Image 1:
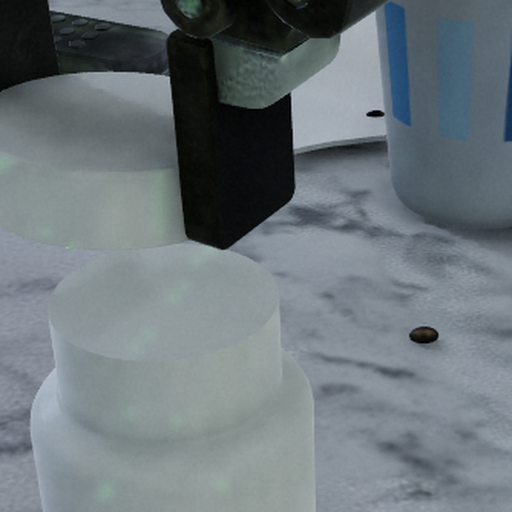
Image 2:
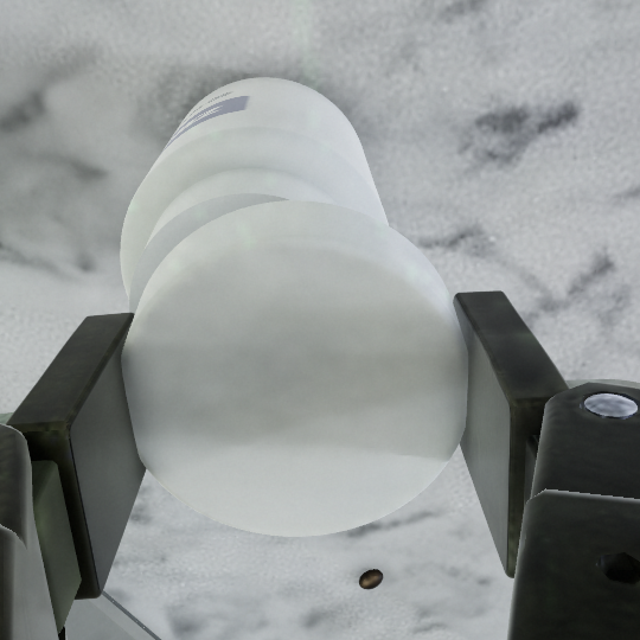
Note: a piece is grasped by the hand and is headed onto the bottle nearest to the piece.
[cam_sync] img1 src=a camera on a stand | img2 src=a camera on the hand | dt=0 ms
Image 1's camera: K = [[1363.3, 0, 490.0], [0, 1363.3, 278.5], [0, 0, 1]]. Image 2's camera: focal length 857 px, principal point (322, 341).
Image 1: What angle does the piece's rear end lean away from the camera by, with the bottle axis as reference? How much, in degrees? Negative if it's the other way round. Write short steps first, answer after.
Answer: Leading end at (117, 190)
10 mm back along its center line: (115, 136)
If it were straight, that would be at (112, 137)
The difference has a component of 1.0 px away from the camera
At about 2.48 px/mm, that's 1.0 / 2.48 = 0.4 mm
Its rear end leans asin(0.4 / 10) = 2° that way, so its leading end points toward the camera
So: 2

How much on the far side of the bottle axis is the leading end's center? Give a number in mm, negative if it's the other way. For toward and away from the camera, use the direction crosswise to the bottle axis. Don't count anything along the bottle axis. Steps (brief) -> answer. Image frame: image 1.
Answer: Image 1: leading end at (117, 190), bottle at (165, 297)
Image 2: leading end at (296, 353), bottle at (252, 312)
Let g be the gap along the axis, d the offset away from image 1's camera, and s the offset to the right in image 1
s ≈ -6.4 mm
In image 1 it looks 19.3 mm out along the axis: 0.85 g + 0.52 d + 0.01 s = 19.3
In image 2 it looks 7.0 mm across the axis (right is positive): 0.8 d - 0.6 s = 7.0
Solving: g = 20.4 mm, d = 4.0 mm
So: 4.0

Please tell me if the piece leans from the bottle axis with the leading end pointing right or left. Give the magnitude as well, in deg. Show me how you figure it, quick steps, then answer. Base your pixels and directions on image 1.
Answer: Leading end at (117, 190)
10 mm back along its center line: (115, 136)
If it were straight, that would be at (112, 137)
The difference has a component of 3.5 px right
At about 6.08 px/mm, that's 3.5 / 6.08 = 0.6 mm
Its rear end leans asin(0.6 / 10) = 3° that way, so its leading end points left
So: Left, 3°

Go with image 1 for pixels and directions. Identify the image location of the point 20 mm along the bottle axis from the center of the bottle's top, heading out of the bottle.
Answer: (156, 199)

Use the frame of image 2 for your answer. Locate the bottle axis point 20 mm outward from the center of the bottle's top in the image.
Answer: (246, 365)

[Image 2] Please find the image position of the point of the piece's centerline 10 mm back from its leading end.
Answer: (296, 390)

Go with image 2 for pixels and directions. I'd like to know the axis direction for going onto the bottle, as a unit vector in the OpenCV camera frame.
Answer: [-0.03, -0.42, 0.91]

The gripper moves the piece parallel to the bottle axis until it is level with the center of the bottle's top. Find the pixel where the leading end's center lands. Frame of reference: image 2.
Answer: (295, 301)

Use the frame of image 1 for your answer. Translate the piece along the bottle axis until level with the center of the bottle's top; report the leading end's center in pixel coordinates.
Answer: (127, 289)
